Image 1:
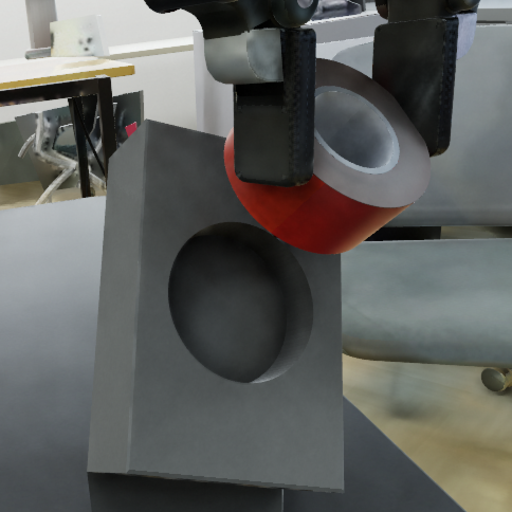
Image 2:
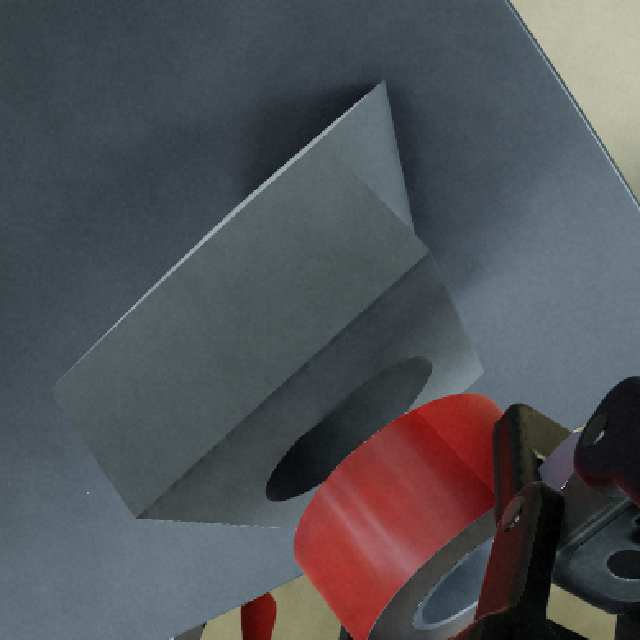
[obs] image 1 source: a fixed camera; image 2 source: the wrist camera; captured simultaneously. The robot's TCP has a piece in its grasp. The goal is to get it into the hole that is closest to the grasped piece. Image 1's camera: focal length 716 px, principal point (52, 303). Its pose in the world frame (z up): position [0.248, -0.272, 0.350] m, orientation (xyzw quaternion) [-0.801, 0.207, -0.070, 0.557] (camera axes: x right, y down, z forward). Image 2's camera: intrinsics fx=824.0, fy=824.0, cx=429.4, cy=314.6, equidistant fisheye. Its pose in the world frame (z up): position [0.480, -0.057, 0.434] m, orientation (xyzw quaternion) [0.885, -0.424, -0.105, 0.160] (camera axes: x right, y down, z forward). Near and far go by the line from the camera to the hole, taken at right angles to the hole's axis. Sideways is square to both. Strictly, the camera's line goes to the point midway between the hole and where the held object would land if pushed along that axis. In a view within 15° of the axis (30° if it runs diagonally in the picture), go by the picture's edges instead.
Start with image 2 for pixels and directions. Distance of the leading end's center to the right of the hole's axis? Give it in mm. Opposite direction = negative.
-0.1
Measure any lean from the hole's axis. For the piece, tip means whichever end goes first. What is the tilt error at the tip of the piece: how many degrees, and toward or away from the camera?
15° away from the camera
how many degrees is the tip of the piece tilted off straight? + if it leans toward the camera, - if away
-15°
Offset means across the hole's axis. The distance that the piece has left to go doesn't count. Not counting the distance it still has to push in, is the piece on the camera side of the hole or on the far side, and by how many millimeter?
On the camera side, 32.7 mm.
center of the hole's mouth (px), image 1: (243, 300)
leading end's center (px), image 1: (298, 181)
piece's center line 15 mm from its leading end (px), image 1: (330, 150)
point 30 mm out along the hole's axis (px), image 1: (300, 278)
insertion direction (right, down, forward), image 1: [-0.30, 0.20, 0.93]
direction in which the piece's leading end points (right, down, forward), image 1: [-0.32, 0.45, 0.84]
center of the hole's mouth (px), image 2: (351, 431)
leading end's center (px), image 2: (401, 489)
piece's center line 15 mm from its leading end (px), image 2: (446, 542)
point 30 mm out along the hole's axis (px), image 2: (431, 522)
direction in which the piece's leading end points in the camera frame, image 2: [-0.60, -0.59, 0.53]
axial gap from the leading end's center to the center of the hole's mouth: 24.5 mm
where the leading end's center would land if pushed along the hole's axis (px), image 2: (325, 401)
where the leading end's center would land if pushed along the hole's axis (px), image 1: (253, 207)
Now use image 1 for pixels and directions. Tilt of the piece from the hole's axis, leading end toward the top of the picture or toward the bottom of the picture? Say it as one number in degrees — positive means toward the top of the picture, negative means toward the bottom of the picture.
-12
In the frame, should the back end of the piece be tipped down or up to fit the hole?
down
